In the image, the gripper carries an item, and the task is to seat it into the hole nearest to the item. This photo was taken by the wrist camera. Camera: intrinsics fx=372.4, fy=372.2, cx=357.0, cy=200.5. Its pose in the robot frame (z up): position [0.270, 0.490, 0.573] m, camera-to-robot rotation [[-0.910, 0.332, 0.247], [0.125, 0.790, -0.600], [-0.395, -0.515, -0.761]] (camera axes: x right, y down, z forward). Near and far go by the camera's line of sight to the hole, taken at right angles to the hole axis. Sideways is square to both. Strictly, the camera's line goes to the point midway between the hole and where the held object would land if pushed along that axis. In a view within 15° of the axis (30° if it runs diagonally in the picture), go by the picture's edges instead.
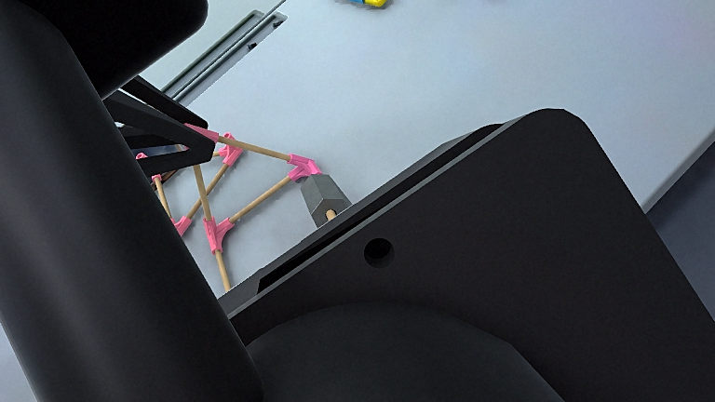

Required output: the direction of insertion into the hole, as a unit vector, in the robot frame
[0.33, -0.89, -0.31]

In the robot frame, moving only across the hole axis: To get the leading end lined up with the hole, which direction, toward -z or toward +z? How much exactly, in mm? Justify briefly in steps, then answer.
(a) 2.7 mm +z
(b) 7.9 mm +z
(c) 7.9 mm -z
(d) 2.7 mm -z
Move to the right ≈ 0.0 mm, along [-0.94, -0.29, -0.18]
Move away from the viewer ≈ 2.9 mm, along [0.08, 0.35, -0.93]
z: 0.0 × -0.18 + 2.9 × -0.93 = -2.7 mm
So: d

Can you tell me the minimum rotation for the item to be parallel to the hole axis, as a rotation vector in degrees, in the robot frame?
[3, 1, 1]

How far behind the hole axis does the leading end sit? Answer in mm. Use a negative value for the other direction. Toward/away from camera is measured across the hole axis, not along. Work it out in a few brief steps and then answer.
Leading end at (330, 213), hole at (331, 215)
Gap along the axis ≈ 2.5 mm
Pushed straight in, it lands at (329, 211)
Its miss has a component of 4.4 px toward the viewer
Scale that way ≈ 1.54 px/mm
Offset = 4.4 / 1.54 = 2.9 mm
So: -2.9

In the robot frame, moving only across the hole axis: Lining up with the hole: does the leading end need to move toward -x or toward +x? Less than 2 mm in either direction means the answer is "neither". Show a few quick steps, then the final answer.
Move to the right ≈ 0.0 mm, along [-0.94, -0.29, -0.18]
Move away from the viewer ≈ 2.9 mm, along [0.08, 0.35, -0.93]
x: 0.0 × -0.94 + 2.9 × 0.08 = 0.2 mm
So: neither

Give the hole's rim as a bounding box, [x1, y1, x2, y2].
[325, 209, 336, 220]

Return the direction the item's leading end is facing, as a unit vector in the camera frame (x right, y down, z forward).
[-0.31, -0.49, 0.82]

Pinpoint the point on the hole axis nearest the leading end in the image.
(332, 217)
